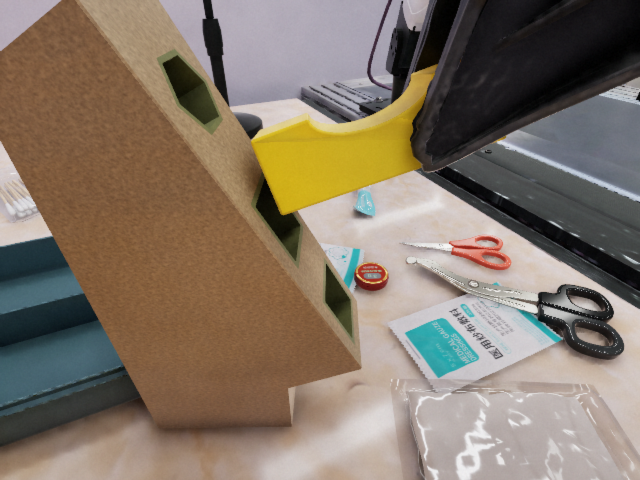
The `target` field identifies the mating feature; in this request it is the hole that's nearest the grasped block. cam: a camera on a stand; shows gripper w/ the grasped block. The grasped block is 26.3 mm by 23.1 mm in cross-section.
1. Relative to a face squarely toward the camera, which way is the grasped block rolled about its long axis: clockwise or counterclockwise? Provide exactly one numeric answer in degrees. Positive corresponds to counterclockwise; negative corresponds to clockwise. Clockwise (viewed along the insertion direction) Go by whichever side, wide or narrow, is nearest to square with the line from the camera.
+11

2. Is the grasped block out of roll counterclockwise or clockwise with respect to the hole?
Clockwise

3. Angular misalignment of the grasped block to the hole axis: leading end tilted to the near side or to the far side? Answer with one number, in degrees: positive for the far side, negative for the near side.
-11

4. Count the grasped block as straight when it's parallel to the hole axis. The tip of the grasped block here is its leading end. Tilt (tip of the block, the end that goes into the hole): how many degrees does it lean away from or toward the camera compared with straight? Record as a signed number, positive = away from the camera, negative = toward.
-11°

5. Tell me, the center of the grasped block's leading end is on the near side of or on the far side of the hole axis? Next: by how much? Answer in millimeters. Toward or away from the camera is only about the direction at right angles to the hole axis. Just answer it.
Near side, 6.4 mm

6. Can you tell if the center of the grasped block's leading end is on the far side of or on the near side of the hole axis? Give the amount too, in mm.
Near side, 6.4 mm
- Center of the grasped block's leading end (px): (269, 171)
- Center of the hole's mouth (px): (280, 217)
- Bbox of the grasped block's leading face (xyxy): [249, 130, 284, 216]
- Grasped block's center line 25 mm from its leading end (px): (336, 147)
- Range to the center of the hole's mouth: 13.6 cm
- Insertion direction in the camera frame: [-0.89, 0.35, 0.30]
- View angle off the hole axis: 68°
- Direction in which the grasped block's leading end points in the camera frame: [-0.94, 0.32, 0.10]
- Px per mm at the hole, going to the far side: 1.0
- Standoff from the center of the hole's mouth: 5.9 mm
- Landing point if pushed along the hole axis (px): (255, 178)
